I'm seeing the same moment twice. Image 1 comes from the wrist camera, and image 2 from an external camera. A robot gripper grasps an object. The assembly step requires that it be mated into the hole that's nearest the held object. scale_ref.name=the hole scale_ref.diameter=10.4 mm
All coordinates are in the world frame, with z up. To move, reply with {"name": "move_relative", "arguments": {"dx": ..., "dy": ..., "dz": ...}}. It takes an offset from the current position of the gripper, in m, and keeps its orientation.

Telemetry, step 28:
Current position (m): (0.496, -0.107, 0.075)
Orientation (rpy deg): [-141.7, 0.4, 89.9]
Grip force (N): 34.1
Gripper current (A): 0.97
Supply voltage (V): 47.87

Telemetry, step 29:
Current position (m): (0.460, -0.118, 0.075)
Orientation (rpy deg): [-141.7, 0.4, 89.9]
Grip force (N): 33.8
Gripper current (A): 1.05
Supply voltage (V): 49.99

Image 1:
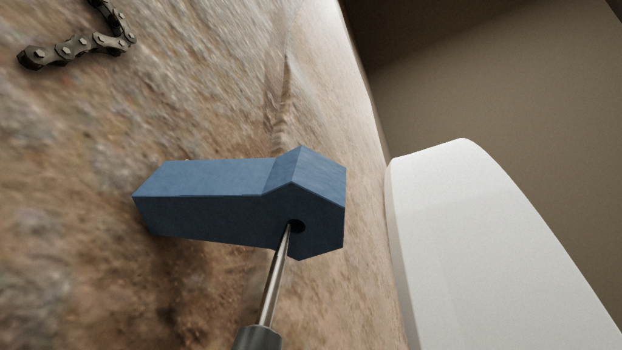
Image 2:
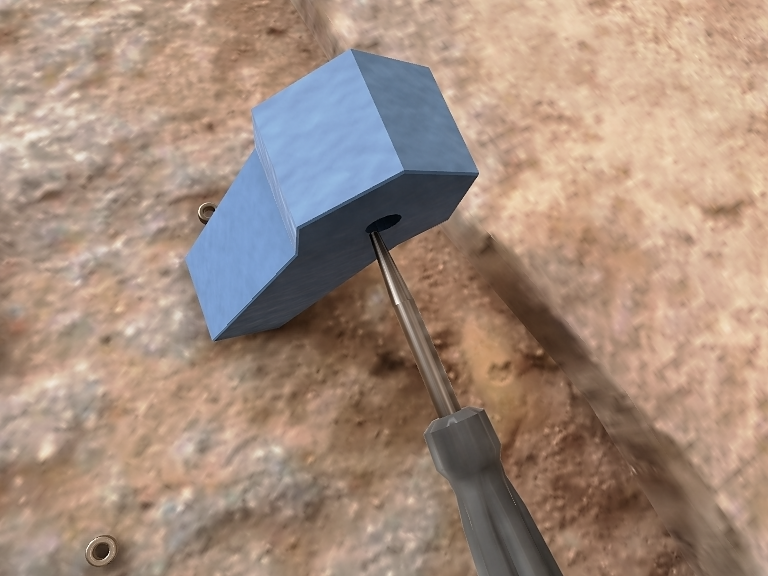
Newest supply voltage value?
49.99 V
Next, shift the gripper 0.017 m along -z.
{"name": "move_relative", "arguments": {"dx": 0.000, "dy": 0.000, "dz": -0.017}}
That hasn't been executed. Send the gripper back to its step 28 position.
{"name": "move_relative", "arguments": {"dx": 0.036, "dy": 0.011, "dz": 0.000}}
